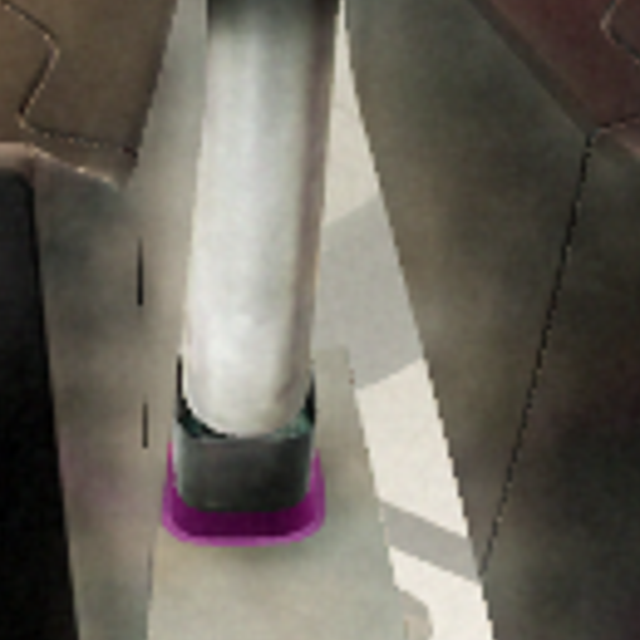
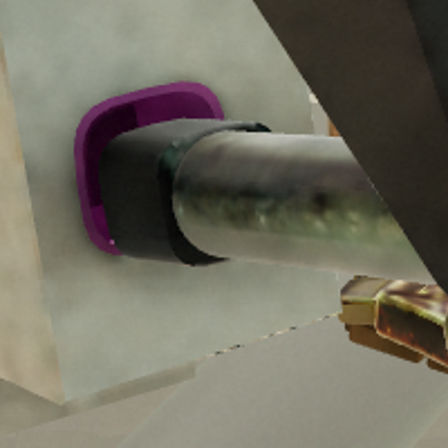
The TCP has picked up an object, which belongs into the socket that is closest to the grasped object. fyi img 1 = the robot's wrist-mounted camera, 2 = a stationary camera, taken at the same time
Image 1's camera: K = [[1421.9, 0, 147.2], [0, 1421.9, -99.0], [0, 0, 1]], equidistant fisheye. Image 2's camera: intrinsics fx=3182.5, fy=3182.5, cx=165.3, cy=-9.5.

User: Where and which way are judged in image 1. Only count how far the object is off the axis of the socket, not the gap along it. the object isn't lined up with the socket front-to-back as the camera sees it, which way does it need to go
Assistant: forward, toward the camera

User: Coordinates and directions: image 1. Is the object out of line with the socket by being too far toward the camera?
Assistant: No

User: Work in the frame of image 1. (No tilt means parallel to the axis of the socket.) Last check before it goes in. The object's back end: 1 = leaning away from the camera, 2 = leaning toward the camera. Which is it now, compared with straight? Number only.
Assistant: 2

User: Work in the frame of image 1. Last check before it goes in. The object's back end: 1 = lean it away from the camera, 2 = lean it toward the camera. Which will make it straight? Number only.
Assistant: 1
